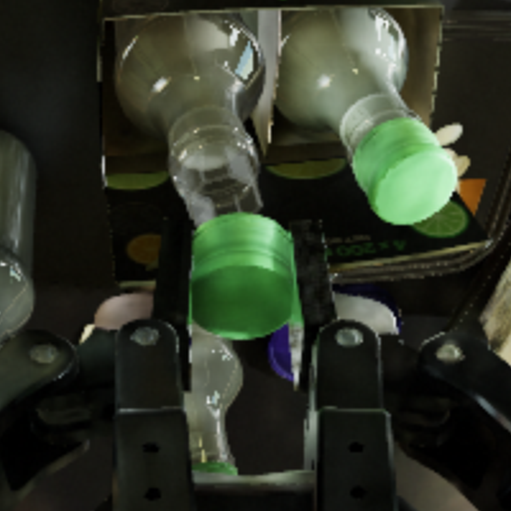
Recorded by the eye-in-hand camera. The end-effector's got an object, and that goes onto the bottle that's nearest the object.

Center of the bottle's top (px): [224, 204]
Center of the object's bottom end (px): [239, 251]
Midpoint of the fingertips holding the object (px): [239, 249]
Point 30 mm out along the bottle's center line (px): [247, 284]
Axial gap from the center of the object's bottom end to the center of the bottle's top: 18.8 mm
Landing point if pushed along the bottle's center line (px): [226, 204]
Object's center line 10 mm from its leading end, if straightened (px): [247, 280]
